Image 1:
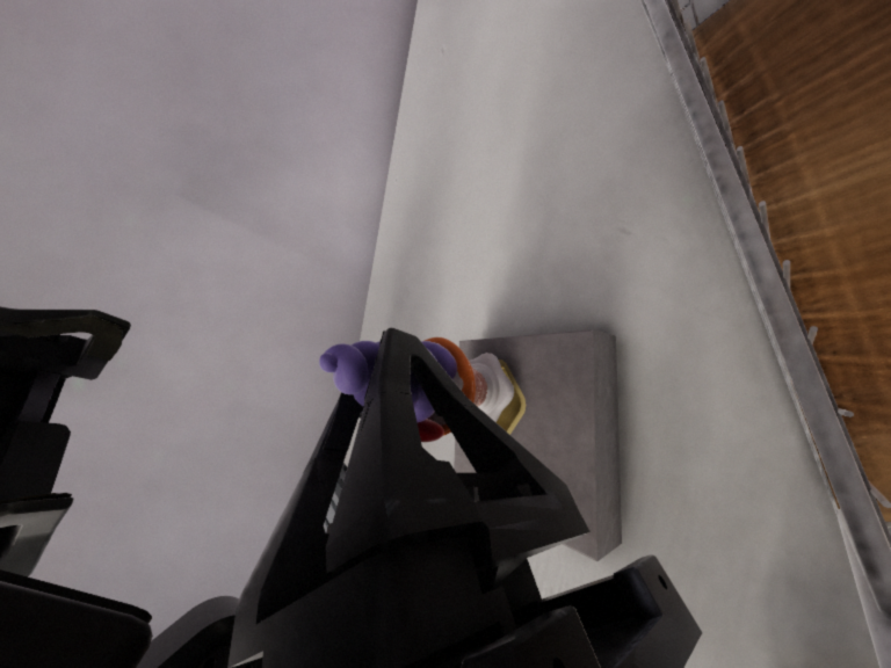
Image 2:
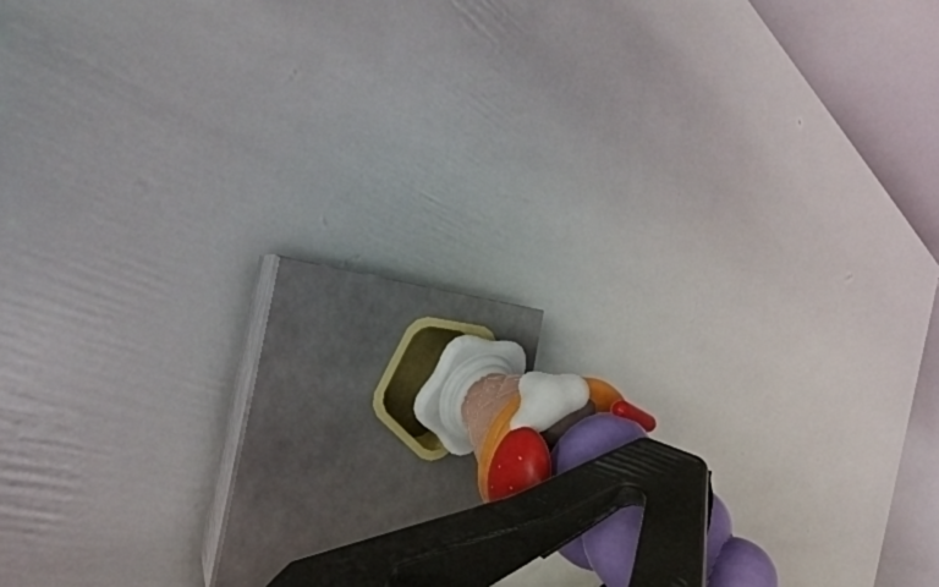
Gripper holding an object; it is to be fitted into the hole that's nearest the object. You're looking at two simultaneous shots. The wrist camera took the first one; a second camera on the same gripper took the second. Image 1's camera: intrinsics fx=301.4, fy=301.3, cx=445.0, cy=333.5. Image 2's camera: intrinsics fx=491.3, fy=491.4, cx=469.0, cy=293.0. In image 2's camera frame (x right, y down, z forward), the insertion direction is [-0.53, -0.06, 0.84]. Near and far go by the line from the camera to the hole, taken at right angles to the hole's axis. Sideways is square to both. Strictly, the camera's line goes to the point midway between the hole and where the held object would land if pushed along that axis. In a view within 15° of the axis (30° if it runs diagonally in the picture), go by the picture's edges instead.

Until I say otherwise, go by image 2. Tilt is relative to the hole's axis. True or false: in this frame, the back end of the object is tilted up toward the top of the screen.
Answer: False

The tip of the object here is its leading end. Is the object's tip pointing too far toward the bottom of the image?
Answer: No

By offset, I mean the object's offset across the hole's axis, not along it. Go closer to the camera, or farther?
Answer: Closer.

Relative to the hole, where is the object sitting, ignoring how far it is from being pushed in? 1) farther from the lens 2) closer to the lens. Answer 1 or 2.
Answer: 1
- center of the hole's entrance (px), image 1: (491, 400)
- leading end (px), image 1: (482, 389)
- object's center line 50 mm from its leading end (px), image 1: (423, 387)
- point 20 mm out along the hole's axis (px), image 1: (467, 401)
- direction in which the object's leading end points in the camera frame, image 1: [0.66, 0.15, 0.74]
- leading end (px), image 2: (472, 391)
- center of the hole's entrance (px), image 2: (444, 386)
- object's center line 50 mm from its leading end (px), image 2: (575, 467)
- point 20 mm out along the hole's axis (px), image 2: (476, 400)
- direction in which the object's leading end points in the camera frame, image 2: [-0.51, -0.22, 0.83]
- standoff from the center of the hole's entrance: 8 mm
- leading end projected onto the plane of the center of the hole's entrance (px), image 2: (461, 386)
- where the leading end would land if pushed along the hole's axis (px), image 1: (491, 389)

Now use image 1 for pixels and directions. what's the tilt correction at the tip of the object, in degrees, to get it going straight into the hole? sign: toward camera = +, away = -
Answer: +10°

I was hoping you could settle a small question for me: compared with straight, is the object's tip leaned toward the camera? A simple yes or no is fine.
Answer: No
